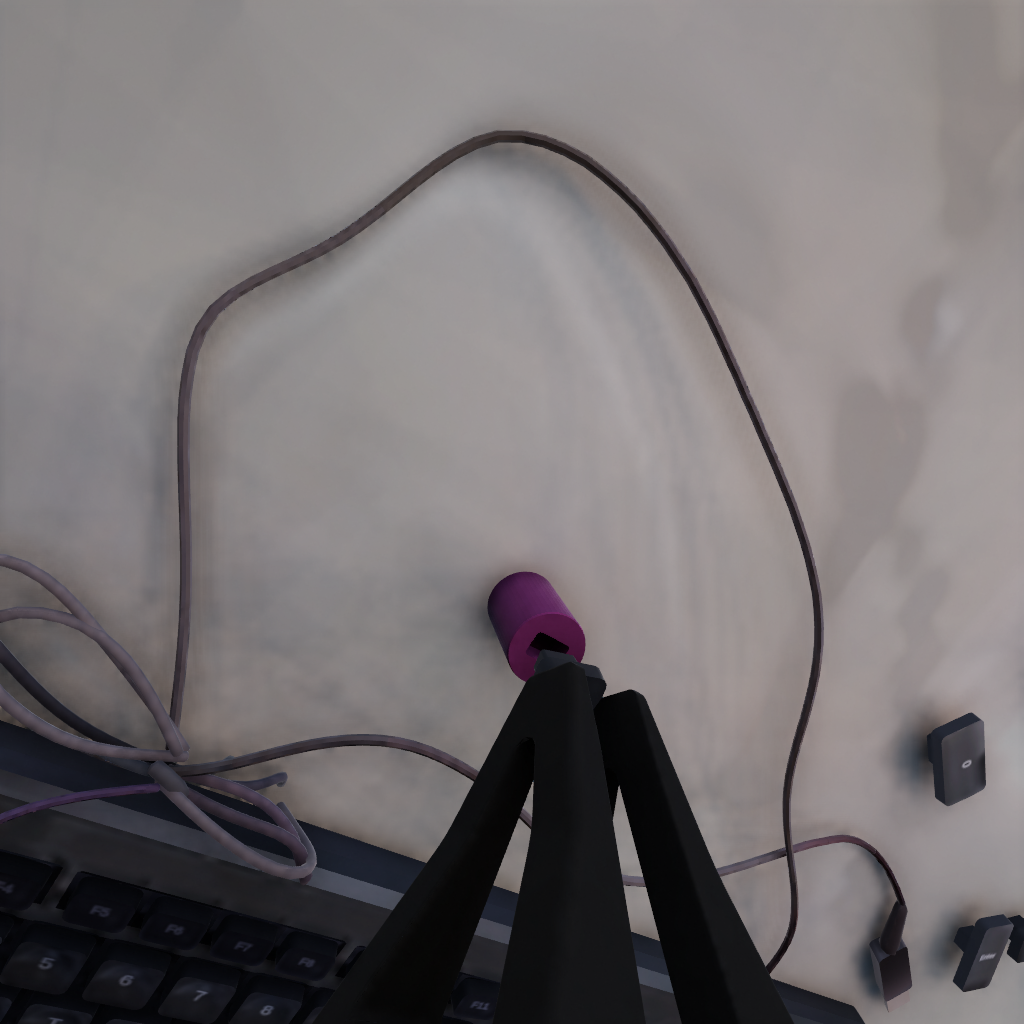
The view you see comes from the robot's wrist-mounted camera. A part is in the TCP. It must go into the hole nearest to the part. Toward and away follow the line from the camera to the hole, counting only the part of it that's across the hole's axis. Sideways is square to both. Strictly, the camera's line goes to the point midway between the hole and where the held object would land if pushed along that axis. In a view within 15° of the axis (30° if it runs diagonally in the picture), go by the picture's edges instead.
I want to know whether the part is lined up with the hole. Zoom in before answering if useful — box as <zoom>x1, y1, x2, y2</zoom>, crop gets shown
<zoom>440, 580, 590, 730</zoom>
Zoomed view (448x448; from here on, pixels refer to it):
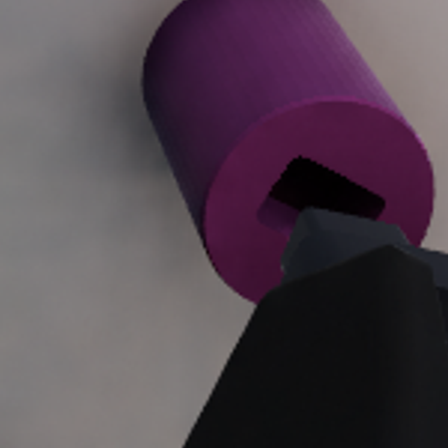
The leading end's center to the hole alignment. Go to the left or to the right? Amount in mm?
0.1 mm right
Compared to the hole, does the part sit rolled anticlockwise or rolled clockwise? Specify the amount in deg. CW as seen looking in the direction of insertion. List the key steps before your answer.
Across its leading end, its midline runs from (327, 278) to (354, 215)
Matched to the hole, that would run from (320, 275) to (361, 218)
So it's rolled about 13° anticlockwise
Answer: 13 deg anticlockwise
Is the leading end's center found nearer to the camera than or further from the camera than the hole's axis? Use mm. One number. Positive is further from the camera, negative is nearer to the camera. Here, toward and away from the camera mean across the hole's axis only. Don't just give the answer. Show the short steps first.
Leading end at (340, 247), hole at (321, 209)
Gap along the axis ≈ 13.5 mm
Pushed straight in, it lands at (292, 160)
Its miss has a component of 56.7 px nearer to the camera
Scale that way ≈ 10.38 px/mm
Offset = 56.7 / 10.38 = 5.5 mm
Answer: -5.5
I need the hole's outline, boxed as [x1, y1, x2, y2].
[251, 152, 389, 265]
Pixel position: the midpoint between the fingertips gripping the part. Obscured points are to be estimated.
(437, 310)
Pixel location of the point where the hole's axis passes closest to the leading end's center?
(371, 299)
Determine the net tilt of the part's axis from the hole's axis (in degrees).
3
